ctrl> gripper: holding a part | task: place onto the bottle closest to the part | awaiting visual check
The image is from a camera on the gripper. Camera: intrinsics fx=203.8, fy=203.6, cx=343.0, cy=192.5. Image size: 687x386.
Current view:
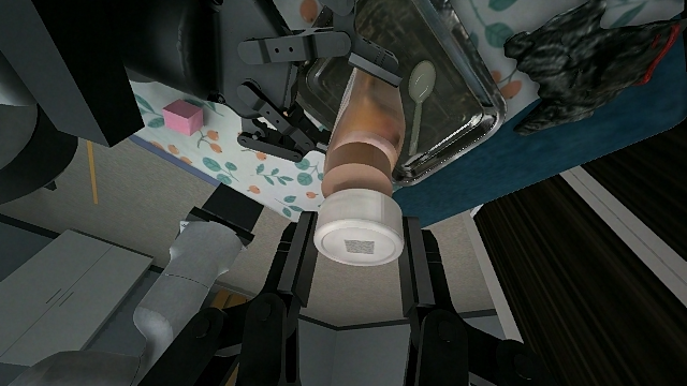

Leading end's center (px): (359,215)
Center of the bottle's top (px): (356,192)
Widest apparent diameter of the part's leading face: 82 px
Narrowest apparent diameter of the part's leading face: 49 px
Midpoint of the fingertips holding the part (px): (357,232)
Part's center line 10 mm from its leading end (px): (358,233)
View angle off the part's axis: 54°
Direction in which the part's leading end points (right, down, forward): [0.11, -0.74, 0.67]
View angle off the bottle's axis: 46°
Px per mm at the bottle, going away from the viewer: 1.4
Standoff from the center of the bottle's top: 9 mm
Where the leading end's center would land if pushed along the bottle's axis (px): (360,202)
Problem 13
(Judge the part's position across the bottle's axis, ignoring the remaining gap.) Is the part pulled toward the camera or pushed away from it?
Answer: pushed
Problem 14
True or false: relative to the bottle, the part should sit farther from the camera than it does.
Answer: False
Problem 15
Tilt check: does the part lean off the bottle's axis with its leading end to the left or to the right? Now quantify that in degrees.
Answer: 1° left
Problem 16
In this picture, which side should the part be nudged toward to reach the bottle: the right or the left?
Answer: It should be nudged toward the left.
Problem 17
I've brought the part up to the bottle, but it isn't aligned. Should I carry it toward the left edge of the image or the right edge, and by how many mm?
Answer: The left edge, 3 mm
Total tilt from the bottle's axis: 2°
